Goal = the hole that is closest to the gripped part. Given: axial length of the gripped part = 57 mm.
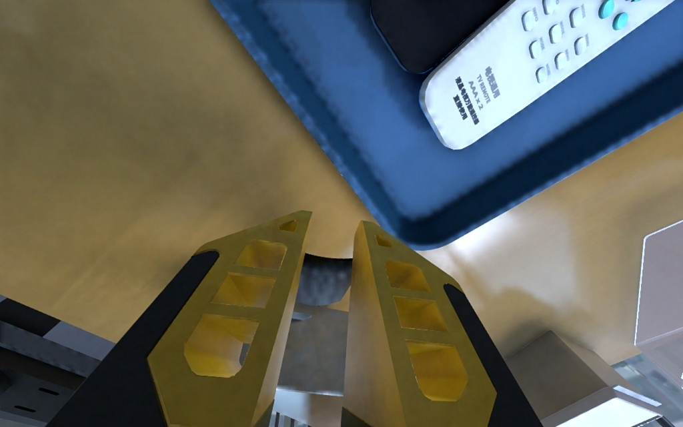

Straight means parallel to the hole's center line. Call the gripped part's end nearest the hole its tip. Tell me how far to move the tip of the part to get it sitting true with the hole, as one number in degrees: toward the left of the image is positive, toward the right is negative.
9°
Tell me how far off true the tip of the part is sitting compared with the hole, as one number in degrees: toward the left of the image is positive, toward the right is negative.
-9°
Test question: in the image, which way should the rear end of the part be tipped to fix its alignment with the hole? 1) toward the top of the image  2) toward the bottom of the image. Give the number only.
2
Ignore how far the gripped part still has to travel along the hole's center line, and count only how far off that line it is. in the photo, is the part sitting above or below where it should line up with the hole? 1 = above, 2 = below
1
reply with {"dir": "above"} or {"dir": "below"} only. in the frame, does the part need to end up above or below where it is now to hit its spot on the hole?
{"dir": "below"}
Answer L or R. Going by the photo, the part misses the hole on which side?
R
